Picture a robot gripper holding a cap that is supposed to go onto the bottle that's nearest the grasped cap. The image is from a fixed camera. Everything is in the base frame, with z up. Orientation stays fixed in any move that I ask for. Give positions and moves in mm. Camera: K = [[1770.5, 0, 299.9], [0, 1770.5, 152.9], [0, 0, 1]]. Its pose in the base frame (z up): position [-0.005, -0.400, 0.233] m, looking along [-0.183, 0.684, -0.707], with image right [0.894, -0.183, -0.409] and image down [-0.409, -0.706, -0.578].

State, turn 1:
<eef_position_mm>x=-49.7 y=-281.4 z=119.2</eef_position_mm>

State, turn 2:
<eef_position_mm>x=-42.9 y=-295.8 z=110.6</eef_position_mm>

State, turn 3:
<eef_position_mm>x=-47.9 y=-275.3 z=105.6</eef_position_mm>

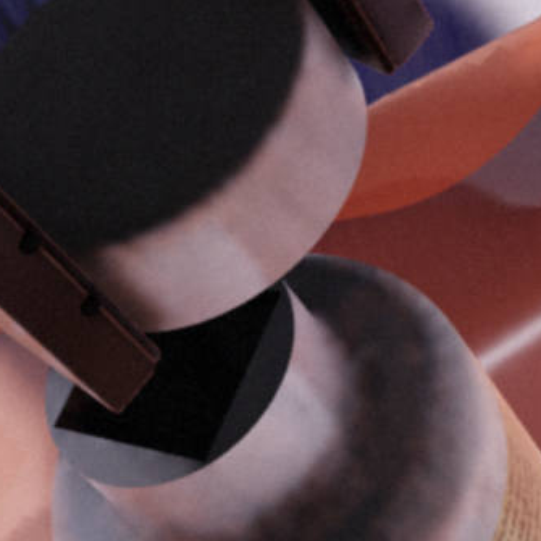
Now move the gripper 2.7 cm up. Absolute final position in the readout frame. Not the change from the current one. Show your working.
Now at x=-47.9 y=-275.3 z=105.6
Move by x=0.0 y=0.0 z=27.0
x: -47.9 + 0.0 = -47.9
y: -275.3 + 0.0 = -275.3
z: 105.6 + 27.0 = 132.6
=> x=-47.9 y=-275.3 z=132.6
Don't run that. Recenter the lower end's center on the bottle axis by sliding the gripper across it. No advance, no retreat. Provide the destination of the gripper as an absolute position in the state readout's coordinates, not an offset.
x=-61.6 y=-282.4 z=105.6
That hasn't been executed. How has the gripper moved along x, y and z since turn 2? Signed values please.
x=-5.0 y=20.5 z=-5.0
